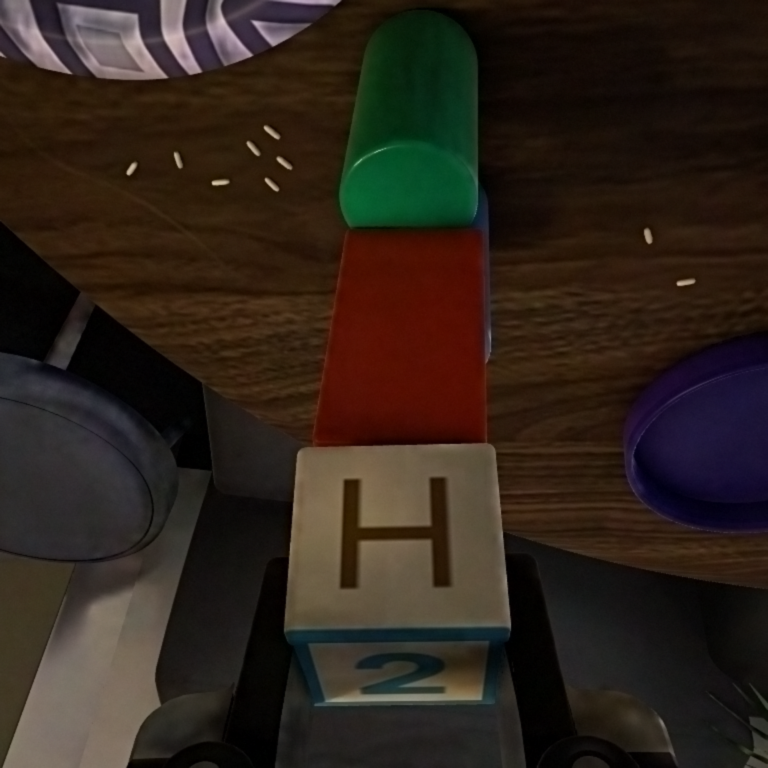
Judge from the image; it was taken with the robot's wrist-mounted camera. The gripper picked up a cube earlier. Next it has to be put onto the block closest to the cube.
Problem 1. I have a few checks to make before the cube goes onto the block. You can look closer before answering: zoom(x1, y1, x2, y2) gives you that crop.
zoom(170, 240, 620, 690)
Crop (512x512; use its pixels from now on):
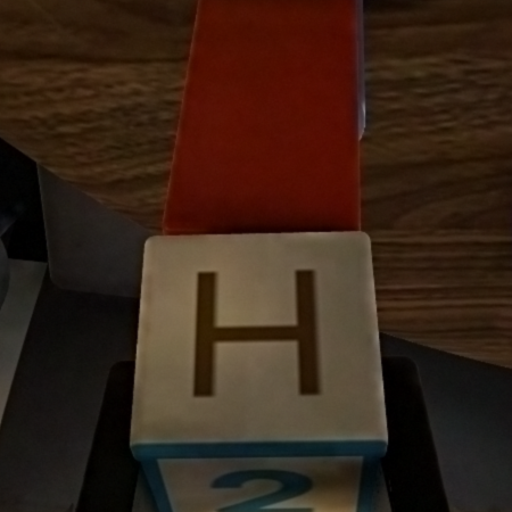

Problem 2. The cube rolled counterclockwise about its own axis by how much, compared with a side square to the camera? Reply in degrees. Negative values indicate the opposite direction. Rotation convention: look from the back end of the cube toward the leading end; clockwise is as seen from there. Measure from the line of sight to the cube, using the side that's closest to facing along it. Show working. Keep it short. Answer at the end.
Across its leading end, its midline runs from [156, 289] to [364, 285]
Square to the camera, that would run from [156, 288] to [364, 286]
So it's rolled about 2° counterclockwise
Answer: 2

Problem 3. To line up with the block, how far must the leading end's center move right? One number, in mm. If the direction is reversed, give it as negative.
0.5

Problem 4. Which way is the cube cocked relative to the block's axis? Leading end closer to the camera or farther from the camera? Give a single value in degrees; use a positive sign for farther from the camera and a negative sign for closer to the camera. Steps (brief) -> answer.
If it were straight, the cube would be seen about 54° from end-on
It's seen about 59° from end-on
Its back end leans 59 - 54 = 5° farther from the camera, so its leading end points closer to the camera
Answer: -5

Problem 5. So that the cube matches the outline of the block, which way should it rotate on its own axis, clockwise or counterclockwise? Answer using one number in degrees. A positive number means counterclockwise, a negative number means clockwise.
1

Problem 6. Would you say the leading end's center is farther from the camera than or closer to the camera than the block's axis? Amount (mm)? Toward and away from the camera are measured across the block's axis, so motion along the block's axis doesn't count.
8.7 mm closer

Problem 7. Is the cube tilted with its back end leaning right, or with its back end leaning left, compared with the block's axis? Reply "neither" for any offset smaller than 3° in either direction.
right

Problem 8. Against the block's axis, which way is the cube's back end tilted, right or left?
right

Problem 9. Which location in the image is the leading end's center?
[260, 287]

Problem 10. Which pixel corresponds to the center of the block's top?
[263, 288]

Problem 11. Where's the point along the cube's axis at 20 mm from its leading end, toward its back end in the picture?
[261, 416]

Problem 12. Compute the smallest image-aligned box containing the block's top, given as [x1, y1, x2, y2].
[159, 226, 361, 344]

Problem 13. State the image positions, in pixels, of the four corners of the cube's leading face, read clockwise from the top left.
[143, 232], [370, 226], [359, 334], [167, 338]

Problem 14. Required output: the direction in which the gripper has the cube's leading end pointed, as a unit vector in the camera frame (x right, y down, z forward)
[0.00, -0.79, 0.61]

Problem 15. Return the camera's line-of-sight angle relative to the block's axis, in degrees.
54

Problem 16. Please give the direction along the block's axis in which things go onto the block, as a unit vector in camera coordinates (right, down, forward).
[0.07, -0.73, 0.68]

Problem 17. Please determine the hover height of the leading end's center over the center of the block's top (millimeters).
6.2

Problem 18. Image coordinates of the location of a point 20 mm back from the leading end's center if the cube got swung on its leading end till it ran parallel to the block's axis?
[251, 409]
